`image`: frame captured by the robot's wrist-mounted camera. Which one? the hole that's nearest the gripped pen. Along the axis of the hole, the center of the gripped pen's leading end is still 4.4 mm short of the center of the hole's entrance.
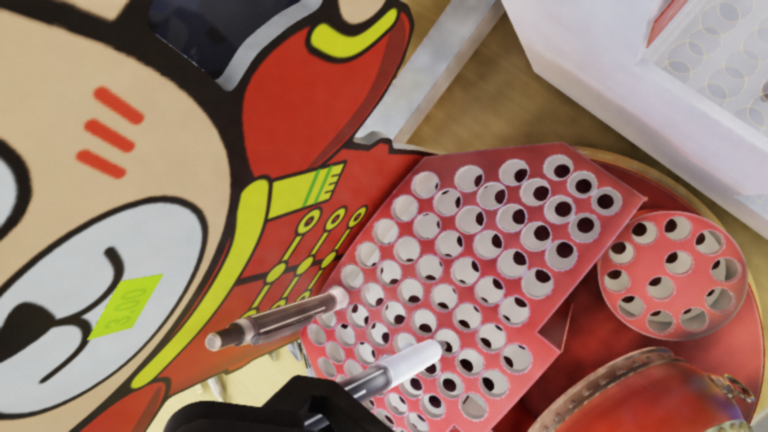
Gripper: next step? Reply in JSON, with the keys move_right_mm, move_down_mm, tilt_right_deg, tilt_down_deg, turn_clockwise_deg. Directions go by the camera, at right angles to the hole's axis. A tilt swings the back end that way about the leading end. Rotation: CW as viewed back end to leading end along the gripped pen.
{"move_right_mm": 0.0, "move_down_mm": 0.2, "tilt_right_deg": 9, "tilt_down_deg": 2, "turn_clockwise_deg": 0}
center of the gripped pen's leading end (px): (443, 344)
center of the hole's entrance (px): (446, 341)
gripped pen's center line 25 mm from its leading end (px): (419, 356)
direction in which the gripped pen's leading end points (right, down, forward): [0.52, 0.01, 0.85]
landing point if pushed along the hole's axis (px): (446, 341)
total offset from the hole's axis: 0.2 mm
